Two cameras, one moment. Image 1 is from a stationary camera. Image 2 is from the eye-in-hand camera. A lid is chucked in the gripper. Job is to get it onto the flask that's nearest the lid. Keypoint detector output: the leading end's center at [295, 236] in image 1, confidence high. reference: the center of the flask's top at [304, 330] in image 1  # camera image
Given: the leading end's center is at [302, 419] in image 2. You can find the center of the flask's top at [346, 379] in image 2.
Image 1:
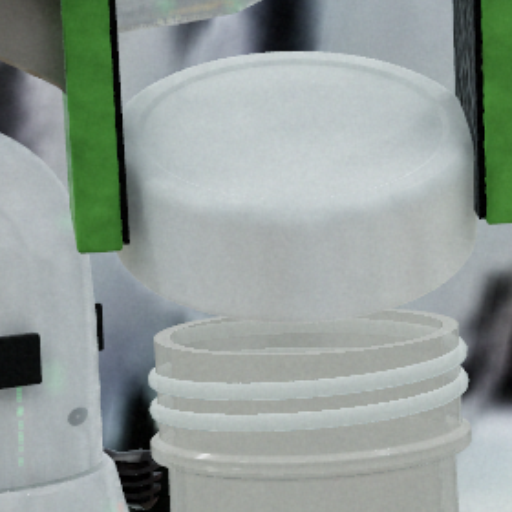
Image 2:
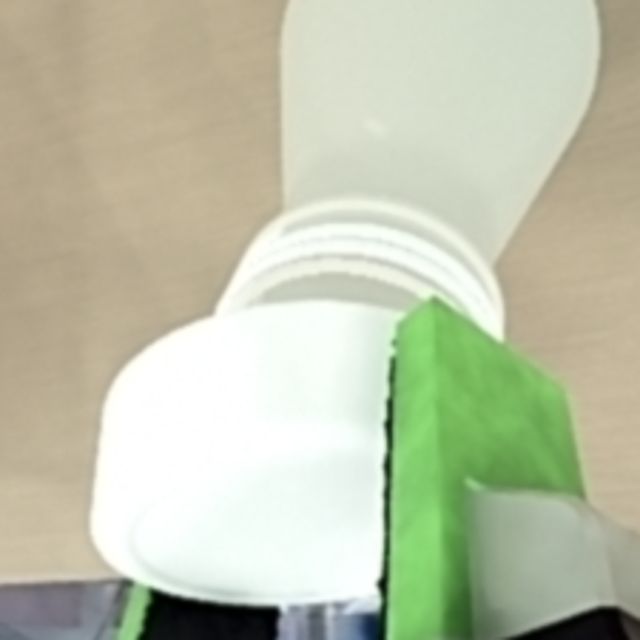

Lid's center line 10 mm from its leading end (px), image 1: [294, 177]
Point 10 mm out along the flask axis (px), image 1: [301, 264]
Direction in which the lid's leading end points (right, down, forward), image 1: [-0.01, 0.86, 0.51]
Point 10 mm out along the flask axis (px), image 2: [334, 422]
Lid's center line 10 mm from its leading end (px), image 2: [306, 482]
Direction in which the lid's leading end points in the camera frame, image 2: [-0.09, -0.80, 0.59]
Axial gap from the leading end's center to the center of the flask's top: 13 mm
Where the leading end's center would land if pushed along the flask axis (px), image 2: [321, 360]
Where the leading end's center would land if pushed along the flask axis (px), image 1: [299, 325]
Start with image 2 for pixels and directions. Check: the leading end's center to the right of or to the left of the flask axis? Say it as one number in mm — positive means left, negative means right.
5
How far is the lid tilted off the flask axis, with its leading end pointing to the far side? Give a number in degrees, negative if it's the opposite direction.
-11
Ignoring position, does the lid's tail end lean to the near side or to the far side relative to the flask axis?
Far side
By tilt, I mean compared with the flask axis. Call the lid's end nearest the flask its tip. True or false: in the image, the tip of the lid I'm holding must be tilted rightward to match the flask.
True
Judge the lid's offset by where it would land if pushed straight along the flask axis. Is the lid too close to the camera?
Yes.
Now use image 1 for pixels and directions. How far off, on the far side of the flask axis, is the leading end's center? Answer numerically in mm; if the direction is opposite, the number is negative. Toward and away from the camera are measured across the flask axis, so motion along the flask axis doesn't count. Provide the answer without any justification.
5
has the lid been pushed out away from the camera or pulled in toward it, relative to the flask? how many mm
pushed out away from the camera, 5 mm
